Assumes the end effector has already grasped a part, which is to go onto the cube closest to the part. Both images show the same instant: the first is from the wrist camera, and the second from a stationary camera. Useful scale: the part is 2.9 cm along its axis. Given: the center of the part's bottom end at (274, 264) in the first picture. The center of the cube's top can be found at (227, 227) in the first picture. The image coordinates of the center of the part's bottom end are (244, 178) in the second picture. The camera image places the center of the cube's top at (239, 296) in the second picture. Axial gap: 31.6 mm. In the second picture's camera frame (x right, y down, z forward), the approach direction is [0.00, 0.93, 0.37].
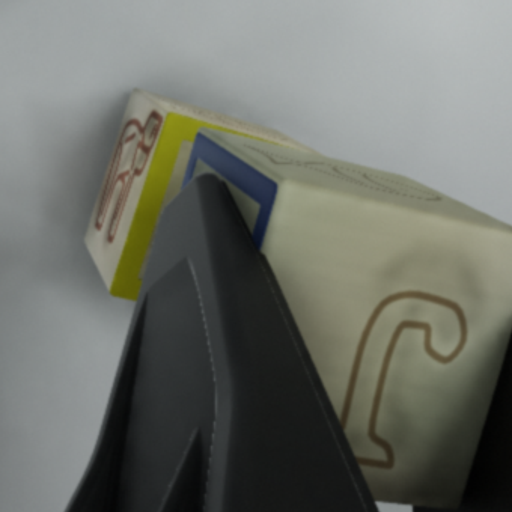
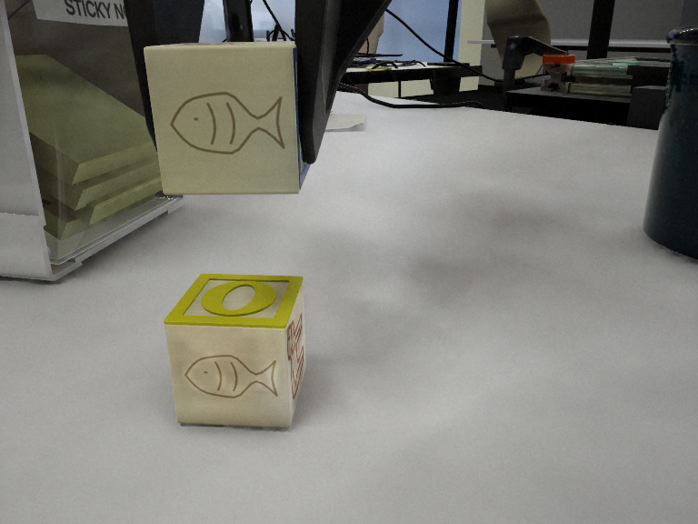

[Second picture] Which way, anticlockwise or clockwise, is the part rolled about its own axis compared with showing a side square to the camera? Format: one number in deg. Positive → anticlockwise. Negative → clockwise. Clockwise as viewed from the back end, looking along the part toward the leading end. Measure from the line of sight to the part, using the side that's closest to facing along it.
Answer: -12
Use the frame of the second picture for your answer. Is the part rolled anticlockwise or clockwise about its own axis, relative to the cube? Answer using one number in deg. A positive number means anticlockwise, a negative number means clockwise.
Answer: 2
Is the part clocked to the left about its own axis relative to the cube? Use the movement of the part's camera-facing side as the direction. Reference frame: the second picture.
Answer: no
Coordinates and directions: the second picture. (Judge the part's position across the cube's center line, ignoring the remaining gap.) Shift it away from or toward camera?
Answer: Away
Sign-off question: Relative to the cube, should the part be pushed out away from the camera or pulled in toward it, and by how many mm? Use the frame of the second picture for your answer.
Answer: Out away from the camera, 3.9 mm
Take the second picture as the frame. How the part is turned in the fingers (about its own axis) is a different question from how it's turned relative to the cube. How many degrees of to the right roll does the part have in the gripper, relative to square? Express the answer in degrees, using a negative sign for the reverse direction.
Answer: 0
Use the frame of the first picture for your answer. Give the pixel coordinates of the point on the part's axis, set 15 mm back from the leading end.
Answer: (320, 305)
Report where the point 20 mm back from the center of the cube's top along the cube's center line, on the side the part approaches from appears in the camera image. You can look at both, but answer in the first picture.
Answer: (268, 266)
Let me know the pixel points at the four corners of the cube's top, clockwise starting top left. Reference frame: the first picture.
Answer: (168, 110), (340, 161), (282, 335), (108, 296)
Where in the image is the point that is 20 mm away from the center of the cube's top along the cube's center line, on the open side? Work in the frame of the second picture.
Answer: (233, 222)
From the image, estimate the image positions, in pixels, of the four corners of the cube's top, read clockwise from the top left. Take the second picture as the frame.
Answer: (200, 272), (304, 275), (285, 325), (162, 321)
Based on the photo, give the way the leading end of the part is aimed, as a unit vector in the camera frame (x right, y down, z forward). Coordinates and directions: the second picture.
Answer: [0.02, 0.93, 0.37]
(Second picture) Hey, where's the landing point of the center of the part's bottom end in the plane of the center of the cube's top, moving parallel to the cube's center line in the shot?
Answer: (252, 301)
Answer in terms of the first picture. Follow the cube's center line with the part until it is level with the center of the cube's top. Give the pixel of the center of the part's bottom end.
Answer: (208, 202)
